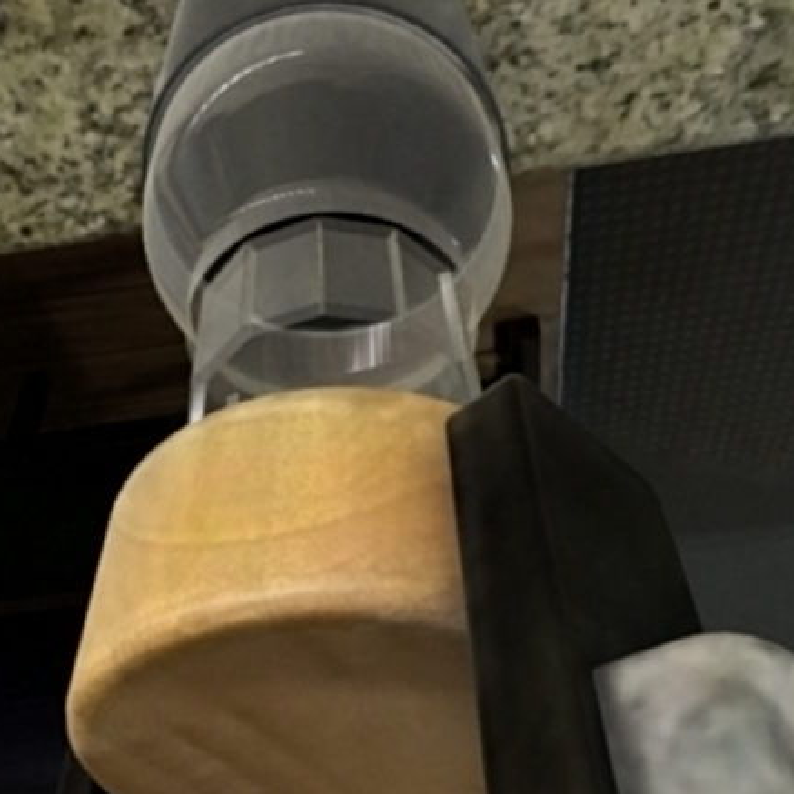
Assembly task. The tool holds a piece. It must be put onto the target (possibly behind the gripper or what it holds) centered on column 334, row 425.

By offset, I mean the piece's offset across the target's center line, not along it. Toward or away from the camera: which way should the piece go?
Away from the camera
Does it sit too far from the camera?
No.
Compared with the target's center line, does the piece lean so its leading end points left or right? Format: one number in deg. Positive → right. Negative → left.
1
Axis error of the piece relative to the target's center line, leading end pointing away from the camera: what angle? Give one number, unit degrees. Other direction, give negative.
1
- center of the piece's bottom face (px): (343, 558)
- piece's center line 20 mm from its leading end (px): (344, 729)
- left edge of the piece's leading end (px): (115, 563)
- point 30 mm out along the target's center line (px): (341, 597)
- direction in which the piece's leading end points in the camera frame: [0.00, -0.72, 0.69]
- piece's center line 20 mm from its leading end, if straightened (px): (350, 731)
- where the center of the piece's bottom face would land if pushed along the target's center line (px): (334, 361)
